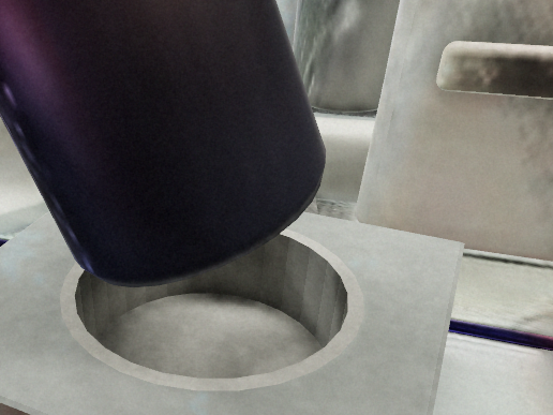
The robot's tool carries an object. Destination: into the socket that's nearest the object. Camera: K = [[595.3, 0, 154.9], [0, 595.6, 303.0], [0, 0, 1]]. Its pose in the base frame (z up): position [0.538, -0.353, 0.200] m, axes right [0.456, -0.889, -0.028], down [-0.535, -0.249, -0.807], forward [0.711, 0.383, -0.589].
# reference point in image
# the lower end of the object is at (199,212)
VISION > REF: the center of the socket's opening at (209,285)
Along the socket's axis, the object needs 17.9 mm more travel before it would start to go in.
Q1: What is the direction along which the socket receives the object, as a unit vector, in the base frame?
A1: [0.00, 0.00, -1.00]
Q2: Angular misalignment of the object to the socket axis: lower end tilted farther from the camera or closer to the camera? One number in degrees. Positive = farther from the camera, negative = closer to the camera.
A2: -1.7
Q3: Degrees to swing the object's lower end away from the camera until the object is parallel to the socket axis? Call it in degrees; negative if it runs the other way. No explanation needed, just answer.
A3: 1.7
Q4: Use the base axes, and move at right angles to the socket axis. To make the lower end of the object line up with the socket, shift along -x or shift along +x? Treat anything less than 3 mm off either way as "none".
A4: none
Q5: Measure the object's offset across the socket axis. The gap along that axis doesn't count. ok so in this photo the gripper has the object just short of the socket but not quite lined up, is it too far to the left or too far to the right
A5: too far to the left
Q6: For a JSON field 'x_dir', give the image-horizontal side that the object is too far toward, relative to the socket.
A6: left
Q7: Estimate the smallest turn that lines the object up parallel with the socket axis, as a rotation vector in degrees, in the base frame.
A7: [21, 7, 0]
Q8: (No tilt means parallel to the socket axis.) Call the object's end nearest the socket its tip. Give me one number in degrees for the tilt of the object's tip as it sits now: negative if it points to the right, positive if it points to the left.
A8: -22.3°
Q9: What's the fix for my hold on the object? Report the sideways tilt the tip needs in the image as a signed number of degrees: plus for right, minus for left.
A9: -22.3°
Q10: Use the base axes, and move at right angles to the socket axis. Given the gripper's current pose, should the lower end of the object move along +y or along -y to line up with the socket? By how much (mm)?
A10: -y, 2.5 mm
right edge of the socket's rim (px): (346,288)
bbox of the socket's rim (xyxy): [75, 221, 347, 378]
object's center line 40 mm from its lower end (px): (114,15)
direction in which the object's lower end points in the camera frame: [0.40, 0.77, 0.49]
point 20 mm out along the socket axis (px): (211,204)
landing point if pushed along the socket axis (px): (198,284)
